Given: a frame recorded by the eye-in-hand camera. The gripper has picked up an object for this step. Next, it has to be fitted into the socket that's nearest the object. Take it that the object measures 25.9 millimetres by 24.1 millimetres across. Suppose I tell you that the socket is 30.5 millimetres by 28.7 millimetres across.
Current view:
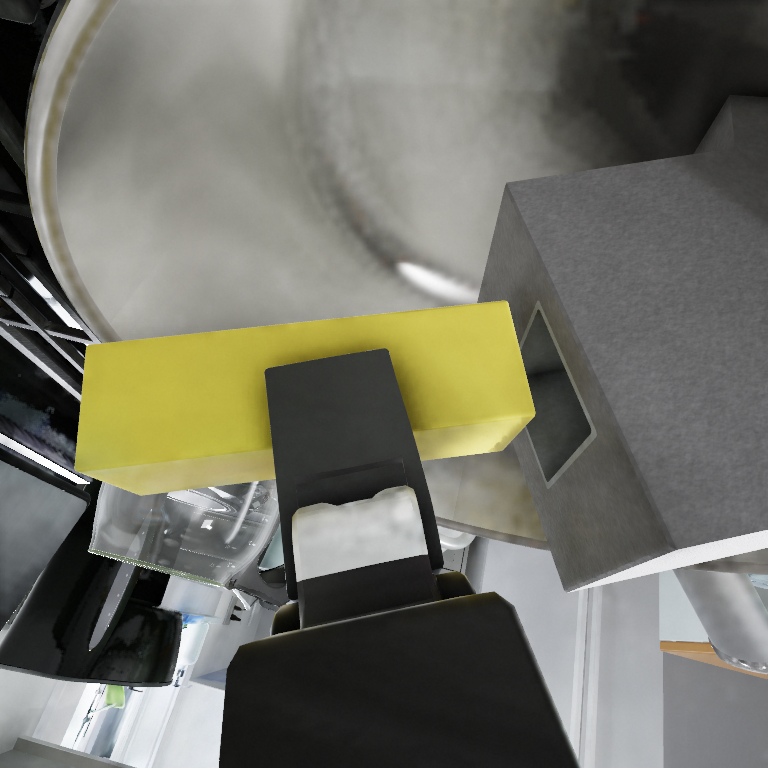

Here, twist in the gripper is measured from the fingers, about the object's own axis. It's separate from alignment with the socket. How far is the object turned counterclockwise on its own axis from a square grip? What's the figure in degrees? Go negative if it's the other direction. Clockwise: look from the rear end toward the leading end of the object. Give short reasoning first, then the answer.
Across its leading end, its midline runs from (494, 329) to (518, 435)
Square in the fingers, that would run from (492, 332) to (520, 433)
So it's rolled about 7° clockwise
Final answer: -7
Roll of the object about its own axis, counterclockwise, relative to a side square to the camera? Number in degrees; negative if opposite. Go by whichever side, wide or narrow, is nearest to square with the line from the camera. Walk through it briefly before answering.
Across its leading end, its midline runs from (494, 329) to (518, 435)
Square to the camera, that would run from (499, 323) to (512, 437)
So it's rolled about 20° counterclockwise
Final answer: 20
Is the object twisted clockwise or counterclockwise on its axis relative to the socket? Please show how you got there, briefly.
Across its leading end, its midline runs from (494, 329) to (518, 435)
Matched to the socket, that would run from (492, 333) to (520, 433)
So it's rolled about 7° clockwise
Final answer: Clockwise
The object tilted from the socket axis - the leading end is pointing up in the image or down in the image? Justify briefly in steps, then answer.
Leading end at (505, 380)
50 mm back along its center line: (266, 408)
If it were straight, that would be at (267, 424)
The difference has a component of 16.8 px up in the image
At about 4.93 px/mm, that's 16.8 / 4.93 = 3.4 mm
Its rear end leans asin(3.4 / 50) = 4° that way, so its leading end points down in the image
Final answer: Down
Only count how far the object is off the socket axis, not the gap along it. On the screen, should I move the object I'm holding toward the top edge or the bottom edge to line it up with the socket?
bottom
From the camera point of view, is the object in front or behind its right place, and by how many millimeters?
In front, 5.8 mm
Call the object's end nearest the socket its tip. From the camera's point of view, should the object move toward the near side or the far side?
Toward the far side.
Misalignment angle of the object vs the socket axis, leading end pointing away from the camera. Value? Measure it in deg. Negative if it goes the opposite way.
-1
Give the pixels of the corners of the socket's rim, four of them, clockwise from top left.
(538, 307), (592, 431), (547, 483), (508, 378)
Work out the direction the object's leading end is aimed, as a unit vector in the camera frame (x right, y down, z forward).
[0.99, -0.11, 0.06]
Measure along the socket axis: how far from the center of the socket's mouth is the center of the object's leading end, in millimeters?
9.3 mm
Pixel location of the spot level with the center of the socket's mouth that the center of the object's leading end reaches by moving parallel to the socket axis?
(548, 372)
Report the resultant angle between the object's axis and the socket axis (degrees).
4
